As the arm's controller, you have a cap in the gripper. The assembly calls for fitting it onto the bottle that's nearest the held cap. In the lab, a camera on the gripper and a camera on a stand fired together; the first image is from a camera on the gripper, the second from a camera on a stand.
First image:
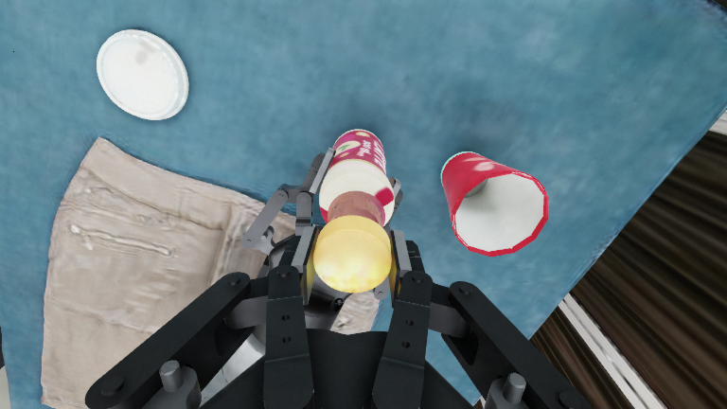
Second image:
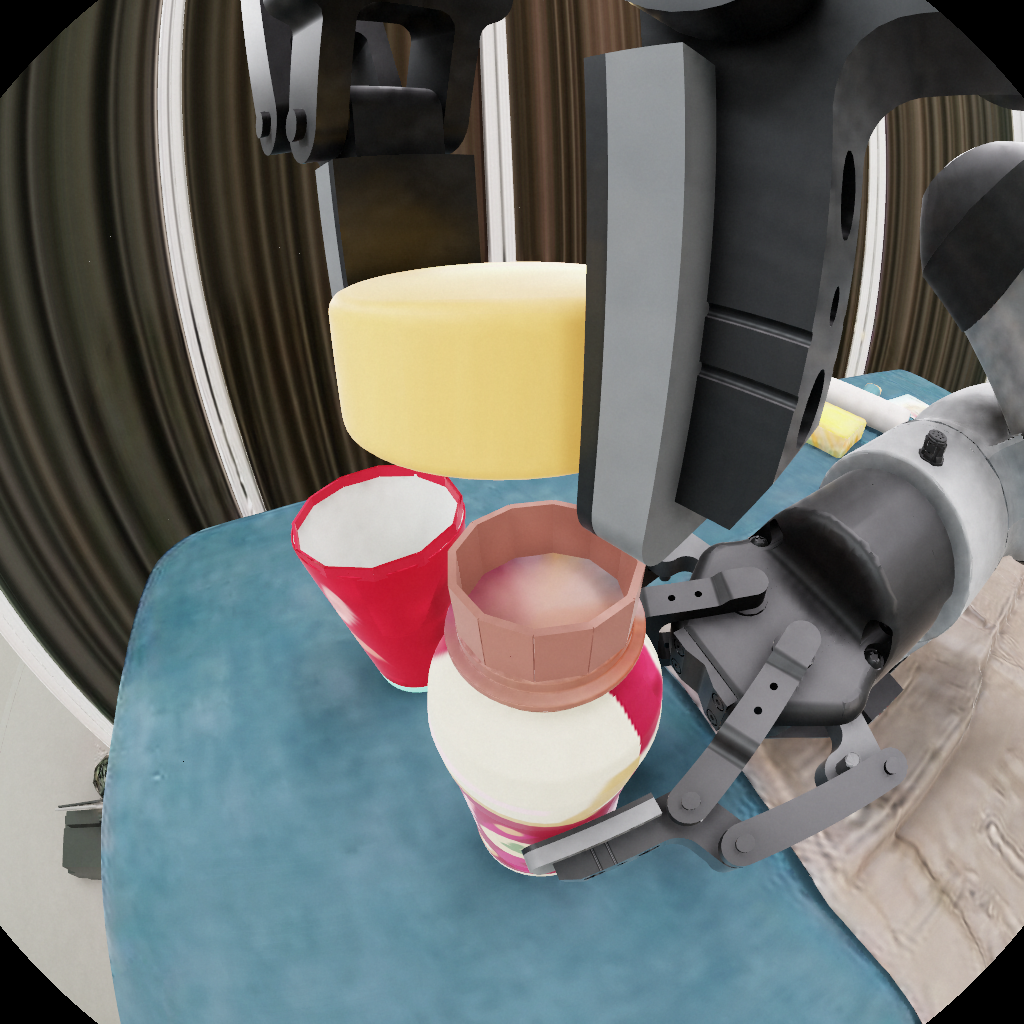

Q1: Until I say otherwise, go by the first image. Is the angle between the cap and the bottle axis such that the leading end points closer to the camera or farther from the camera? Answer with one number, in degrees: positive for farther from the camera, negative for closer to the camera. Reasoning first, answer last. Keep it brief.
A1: Leading end at x=354, y=244
10 mm back along its center line: x=353, y=256
If it were straight, that would be at x=353, y=255
The difference has a component of 0.8 px farther from the camera
At about 1.66 px/mm, that's 0.8 / 1.66 = 0.5 mm
Its tail end leans asin(0.5 / 10) = 3° that way, so its leading end points closer to the camera
So: -3

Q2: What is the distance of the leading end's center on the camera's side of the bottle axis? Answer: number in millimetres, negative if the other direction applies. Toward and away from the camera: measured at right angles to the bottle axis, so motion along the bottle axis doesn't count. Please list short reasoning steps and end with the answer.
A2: The first image: leading end at x=354, y=244, bottle at x=355, y=230
The second image: leading end at x=504, y=408, bottle at x=546, y=555
Let g be the gap along the axis, d the offset away from the first image's camera, and s the offset to the right in the first image
s ≈ -0.3 mm
In the first image it looks 7.7 mm out along the axis: 0.5 g + 0.87 d = 7.7
In the second image it looks 17.5 mm out along the axis: 0.74 g + 0.48 d + 0.47 s = 17.5
Solving: g = 28.9 mm, d = -7.7 mm
So: 7.7

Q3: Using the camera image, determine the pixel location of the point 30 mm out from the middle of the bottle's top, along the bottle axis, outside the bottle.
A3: x=354, y=258

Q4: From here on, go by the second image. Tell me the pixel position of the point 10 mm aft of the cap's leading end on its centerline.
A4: x=503, y=326

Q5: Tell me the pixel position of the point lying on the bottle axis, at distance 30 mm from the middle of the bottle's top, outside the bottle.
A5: x=546, y=381

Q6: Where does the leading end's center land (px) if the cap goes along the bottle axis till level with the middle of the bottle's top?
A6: x=513, y=579

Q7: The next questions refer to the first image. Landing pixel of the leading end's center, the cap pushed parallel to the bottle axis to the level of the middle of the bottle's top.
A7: x=355, y=219
